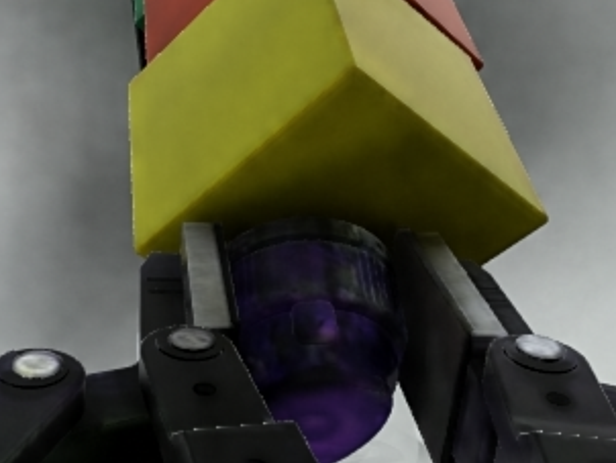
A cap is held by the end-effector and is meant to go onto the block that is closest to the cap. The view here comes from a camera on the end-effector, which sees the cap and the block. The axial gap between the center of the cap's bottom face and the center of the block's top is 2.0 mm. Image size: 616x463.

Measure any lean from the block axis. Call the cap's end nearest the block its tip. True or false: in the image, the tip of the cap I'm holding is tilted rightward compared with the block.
True
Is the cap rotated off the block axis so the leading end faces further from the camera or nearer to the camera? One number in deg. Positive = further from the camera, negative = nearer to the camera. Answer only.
-1
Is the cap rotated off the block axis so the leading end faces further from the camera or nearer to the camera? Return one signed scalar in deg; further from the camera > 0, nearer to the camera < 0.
-1
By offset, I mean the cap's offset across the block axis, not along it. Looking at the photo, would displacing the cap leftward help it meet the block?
No
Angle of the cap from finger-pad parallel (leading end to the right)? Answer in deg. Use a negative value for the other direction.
0
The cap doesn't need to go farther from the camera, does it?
No, it doesn't.
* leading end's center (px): (299, 281)
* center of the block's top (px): (341, 238)
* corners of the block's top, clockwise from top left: (131, 255), (354, 64), (553, 222), (331, 369)
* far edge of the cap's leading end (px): (314, 338)
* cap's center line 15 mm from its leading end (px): (308, 351)
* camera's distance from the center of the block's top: 17.1 cm
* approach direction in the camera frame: [-0.04, -0.67, 0.74]
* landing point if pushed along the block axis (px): (297, 272)
